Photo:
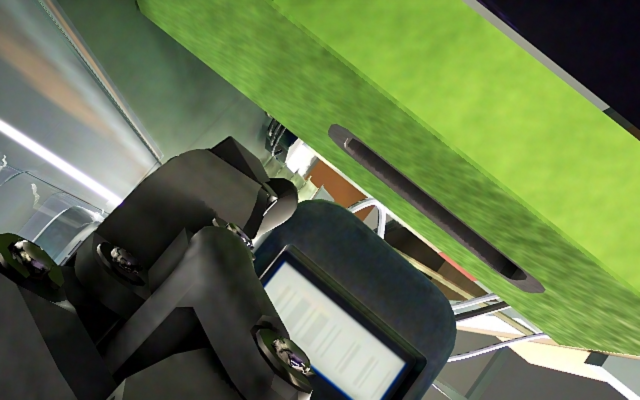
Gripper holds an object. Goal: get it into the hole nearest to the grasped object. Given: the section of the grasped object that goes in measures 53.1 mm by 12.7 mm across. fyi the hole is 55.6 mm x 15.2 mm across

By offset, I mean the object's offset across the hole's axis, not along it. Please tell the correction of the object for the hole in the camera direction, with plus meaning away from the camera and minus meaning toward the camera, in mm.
+1.8 mm

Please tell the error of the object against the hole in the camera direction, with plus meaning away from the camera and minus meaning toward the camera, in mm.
-1.8 mm

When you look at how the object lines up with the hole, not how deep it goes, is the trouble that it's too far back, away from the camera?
No

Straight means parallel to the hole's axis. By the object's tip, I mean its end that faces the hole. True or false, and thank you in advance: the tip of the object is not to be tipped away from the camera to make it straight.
True

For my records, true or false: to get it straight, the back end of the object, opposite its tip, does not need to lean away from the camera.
False

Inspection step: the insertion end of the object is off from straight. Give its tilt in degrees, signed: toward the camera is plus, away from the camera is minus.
-4.8°

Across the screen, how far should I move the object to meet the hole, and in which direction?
2.4 mm to the right
